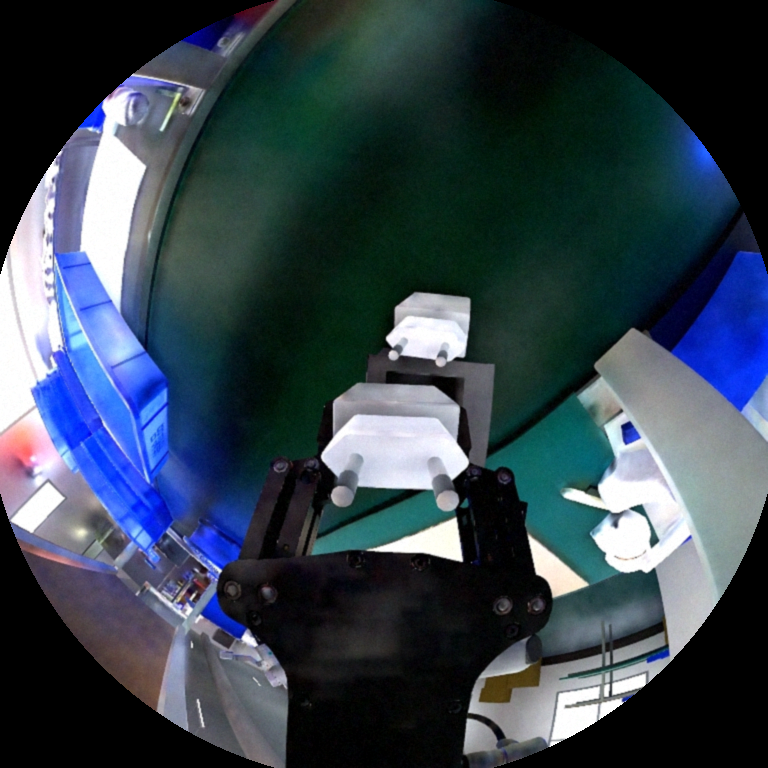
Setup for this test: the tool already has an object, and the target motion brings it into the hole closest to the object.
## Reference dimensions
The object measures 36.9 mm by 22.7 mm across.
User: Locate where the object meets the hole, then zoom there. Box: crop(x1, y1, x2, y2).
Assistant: crop(290, 300, 520, 530)
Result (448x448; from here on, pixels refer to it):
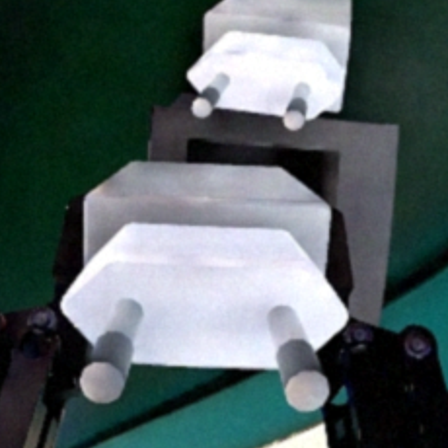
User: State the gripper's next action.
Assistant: Tilt the object's tail end 5° up in the image, pivoting on its leading end. Move the object 14.6 mm right and 3.7 mm up in the image. Then slide it straight in.
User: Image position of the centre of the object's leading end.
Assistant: x=204, y=211
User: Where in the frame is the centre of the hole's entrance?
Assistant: x=261, y=193
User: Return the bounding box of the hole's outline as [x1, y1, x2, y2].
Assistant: [179, 137, 340, 246]
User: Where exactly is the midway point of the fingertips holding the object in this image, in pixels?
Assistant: x=204, y=245
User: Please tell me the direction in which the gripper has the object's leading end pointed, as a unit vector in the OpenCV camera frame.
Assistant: [0.04, -0.10, 0.99]
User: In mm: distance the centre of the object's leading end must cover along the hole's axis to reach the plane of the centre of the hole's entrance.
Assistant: Unclear when looking along the axis: probably 4 to 18 mm. A look from the side would help.
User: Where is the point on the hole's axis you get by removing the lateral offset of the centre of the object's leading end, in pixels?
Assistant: x=265, y=195
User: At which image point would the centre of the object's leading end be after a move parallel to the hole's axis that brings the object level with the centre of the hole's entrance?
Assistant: x=203, y=208
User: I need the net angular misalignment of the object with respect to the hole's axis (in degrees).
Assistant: 5°
